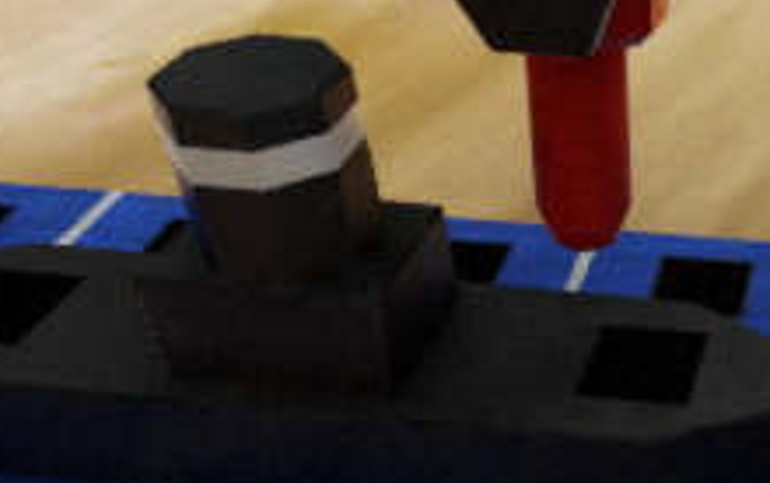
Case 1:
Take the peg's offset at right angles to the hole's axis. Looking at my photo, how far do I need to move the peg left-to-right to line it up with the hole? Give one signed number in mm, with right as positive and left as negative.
+3 mm

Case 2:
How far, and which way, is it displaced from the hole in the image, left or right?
3 mm left

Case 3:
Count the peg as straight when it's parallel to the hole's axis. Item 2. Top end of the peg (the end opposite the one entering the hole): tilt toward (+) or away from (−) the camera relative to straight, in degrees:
-8°

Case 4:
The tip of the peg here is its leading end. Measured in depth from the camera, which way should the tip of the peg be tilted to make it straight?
Away from the camera

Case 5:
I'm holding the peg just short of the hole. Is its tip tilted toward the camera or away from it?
Toward the camera.

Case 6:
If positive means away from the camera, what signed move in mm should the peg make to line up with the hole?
-7 mm

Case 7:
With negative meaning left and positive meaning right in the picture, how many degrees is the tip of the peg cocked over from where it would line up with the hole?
-2°

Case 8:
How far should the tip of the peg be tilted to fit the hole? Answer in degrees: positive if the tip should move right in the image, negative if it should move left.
+2°
